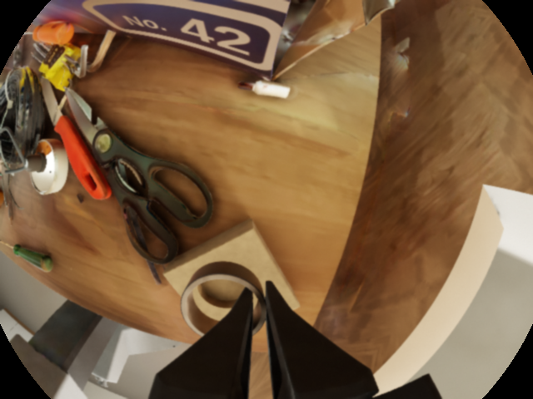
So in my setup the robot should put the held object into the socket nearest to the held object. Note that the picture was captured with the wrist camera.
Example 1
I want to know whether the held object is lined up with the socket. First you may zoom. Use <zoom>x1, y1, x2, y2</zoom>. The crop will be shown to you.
<zoom>140, 180, 310, 350</zoom>
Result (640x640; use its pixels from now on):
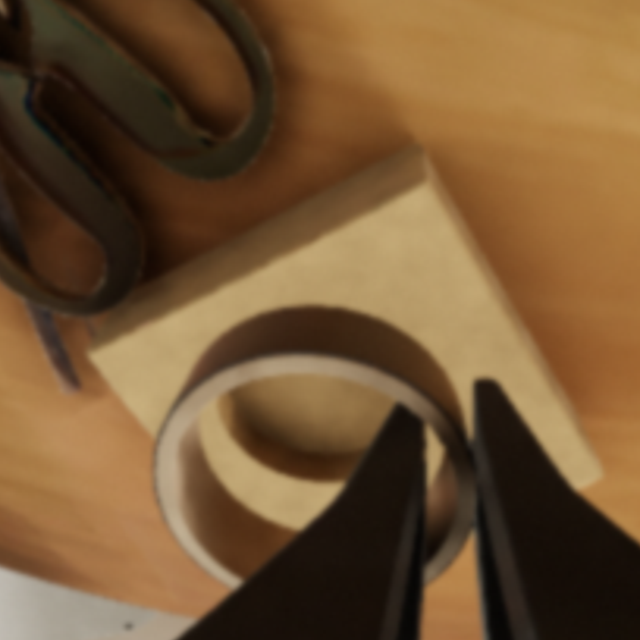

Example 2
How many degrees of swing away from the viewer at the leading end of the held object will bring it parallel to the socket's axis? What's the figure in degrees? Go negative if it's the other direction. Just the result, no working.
-8

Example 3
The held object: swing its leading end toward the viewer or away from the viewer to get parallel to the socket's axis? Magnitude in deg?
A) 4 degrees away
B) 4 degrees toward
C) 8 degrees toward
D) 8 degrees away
C

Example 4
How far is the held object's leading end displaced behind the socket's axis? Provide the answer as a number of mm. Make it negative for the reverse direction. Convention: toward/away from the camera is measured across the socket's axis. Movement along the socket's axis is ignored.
-21.1

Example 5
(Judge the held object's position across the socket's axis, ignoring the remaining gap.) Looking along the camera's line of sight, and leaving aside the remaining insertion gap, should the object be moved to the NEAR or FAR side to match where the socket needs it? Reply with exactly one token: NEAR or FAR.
FAR

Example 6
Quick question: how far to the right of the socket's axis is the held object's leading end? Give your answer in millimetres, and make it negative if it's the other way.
+0.4

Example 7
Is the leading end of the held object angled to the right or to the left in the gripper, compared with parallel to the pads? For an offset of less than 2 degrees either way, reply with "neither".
Left

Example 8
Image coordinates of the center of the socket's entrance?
[321, 404]

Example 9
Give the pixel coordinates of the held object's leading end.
[321, 436]

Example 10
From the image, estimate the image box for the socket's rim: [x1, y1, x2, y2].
[215, 312, 428, 482]

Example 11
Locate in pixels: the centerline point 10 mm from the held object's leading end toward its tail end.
[317, 468]

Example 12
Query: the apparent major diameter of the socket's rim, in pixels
214 px

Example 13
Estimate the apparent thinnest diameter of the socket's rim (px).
168 px

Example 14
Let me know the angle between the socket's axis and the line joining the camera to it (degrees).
36 degrees

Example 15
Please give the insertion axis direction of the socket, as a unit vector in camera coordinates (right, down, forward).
[-0.14, -0.19, 0.97]

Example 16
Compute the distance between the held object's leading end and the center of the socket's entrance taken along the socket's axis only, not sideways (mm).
38.0 mm

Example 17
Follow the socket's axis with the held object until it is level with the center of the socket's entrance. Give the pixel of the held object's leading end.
[329, 319]
